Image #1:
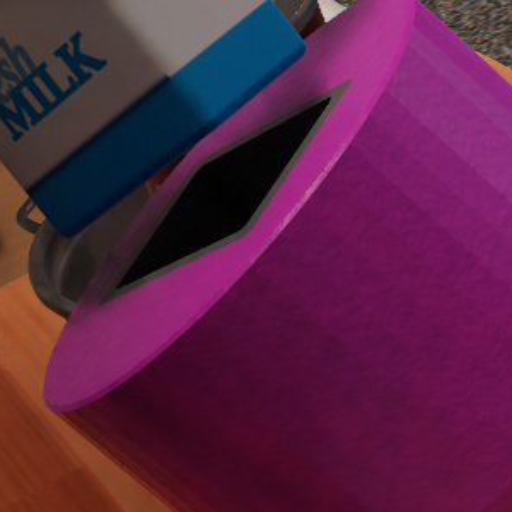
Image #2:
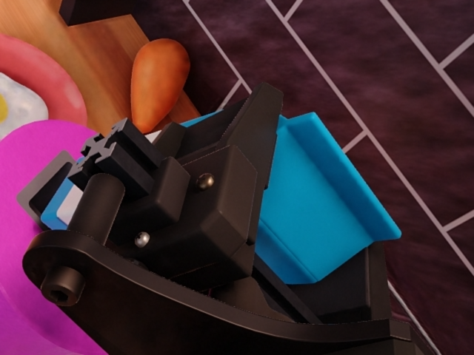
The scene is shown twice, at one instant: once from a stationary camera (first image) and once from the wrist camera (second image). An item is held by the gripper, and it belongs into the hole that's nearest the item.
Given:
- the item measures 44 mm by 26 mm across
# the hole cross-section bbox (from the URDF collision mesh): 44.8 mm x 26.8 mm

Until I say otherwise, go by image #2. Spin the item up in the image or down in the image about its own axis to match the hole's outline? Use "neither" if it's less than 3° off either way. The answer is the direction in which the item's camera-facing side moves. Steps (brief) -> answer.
Across its leading end, its midline runs from (58, 186) to (150, 264)
Matched to the hole, that would run from (66, 175) to (143, 275)
So it's rolled about 13° down in the image
Final answer: up
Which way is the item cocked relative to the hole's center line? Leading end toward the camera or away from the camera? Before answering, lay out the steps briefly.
If it were straight, the item would be seen about 48° from end-on
It's seen about 37° from end-on
Its tail end leans 48 - 37 = 11° toward the camera, so its leading end points away from the camera
Final answer: away
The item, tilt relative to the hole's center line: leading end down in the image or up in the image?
up
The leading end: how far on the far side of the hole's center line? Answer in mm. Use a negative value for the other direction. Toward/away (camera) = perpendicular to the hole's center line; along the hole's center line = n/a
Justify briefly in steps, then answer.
Image #2: leading end at (107, 228), hole at (92, 230)
Image #1: leading end at (185, 149), hole at (220, 196)
Let g be the gap along the axis, d the offset away from image #2's camera, and s the offset downward in image #2
s ≈ 1.4 mm
In image #2 it looks 4.7 mm out along the axis: 0.72 g + 0.69 d = 4.7
In image #1 it looks -2.0 mm across the axis (down is positive): 0.99 d + 0.12 s = -2.0
Solving: g = 8.6 mm, d = -2.2 mm
Final answer: -2.2
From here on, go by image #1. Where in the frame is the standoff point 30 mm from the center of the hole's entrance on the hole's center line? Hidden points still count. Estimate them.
(72, 68)
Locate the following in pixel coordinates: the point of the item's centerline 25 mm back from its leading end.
(83, 19)
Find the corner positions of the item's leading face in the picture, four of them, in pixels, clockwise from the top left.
(63, 246), (159, 166), (314, 47), (215, 129)
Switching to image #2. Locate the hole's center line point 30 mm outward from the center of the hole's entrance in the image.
(156, 200)
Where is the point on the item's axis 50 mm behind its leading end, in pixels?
(218, 207)
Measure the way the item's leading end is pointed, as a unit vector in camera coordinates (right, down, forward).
[-0.76, 0.17, 0.63]
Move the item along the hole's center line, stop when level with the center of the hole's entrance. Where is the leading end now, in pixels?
(89, 236)
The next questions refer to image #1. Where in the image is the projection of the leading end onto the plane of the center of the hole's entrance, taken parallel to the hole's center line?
(227, 185)
